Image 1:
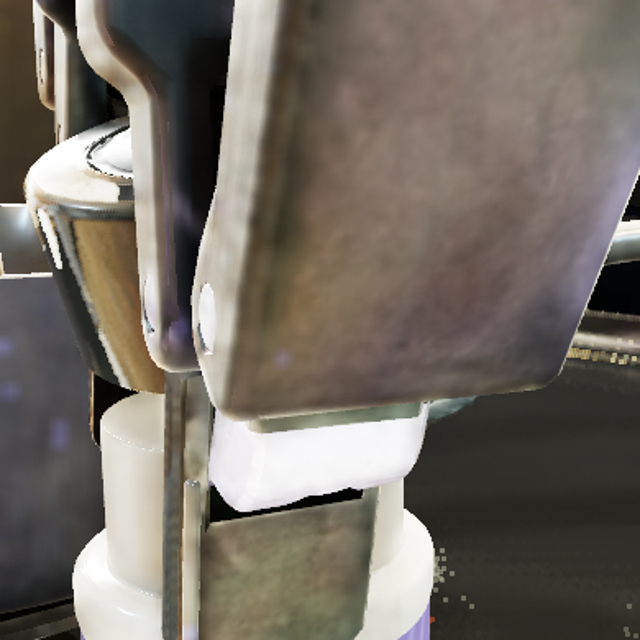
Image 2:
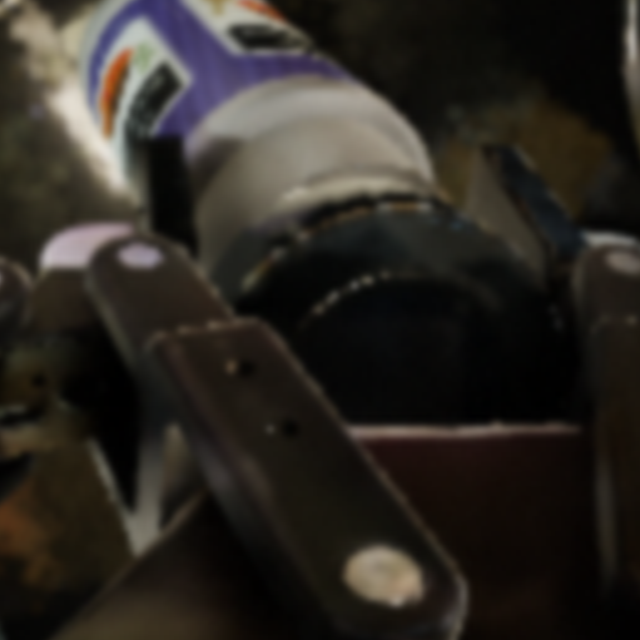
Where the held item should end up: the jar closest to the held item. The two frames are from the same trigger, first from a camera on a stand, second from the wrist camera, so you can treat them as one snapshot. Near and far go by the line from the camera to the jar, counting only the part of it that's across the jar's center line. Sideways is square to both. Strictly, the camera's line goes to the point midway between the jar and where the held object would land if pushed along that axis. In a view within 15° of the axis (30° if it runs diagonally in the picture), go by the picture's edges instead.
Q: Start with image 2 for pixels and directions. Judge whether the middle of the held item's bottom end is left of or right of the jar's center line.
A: Left
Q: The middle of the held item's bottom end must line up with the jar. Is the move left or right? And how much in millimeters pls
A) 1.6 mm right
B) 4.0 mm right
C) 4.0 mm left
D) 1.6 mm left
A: B
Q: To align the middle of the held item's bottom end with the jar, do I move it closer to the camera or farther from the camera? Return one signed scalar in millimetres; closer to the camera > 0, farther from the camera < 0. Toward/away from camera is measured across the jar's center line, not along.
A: -3.1
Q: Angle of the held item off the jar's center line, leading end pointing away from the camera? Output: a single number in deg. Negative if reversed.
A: 18
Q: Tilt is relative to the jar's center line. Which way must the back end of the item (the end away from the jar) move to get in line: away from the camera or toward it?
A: Away from the camera
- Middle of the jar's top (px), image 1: (257, 409)
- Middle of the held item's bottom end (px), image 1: (266, 300)
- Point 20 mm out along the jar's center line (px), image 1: (254, 259)
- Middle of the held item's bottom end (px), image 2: (356, 343)
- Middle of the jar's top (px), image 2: (349, 284)
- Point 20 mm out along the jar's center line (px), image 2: (403, 356)
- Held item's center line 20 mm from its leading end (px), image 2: (393, 394)
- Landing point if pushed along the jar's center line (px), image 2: (317, 287)
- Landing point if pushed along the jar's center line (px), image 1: (269, 419)
